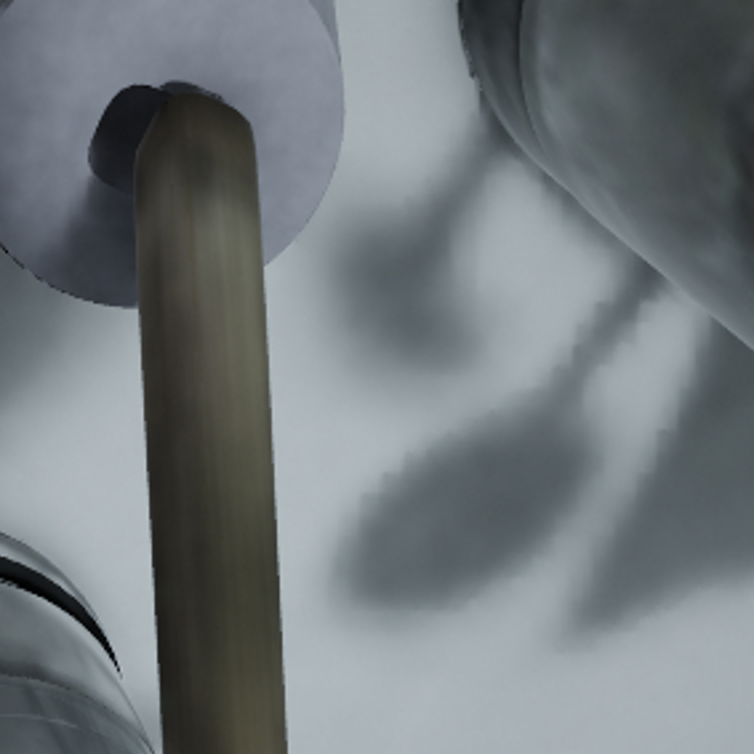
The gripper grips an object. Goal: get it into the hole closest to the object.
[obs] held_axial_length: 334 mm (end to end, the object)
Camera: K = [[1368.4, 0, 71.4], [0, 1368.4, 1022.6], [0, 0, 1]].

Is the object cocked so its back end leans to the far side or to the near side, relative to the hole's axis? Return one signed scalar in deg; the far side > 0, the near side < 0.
1
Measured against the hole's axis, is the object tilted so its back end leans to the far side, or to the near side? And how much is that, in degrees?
far side, 1°
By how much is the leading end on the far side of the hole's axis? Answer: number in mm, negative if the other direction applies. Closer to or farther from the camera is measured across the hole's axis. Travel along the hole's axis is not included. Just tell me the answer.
-3.5
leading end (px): x=193, y=137
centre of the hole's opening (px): x=149, y=146
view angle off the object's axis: 37°
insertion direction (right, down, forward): [0.00, -0.93, 0.37]
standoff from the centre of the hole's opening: 3.8 mm
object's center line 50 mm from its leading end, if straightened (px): x=204, y=352
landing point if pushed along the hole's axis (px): x=193, y=122
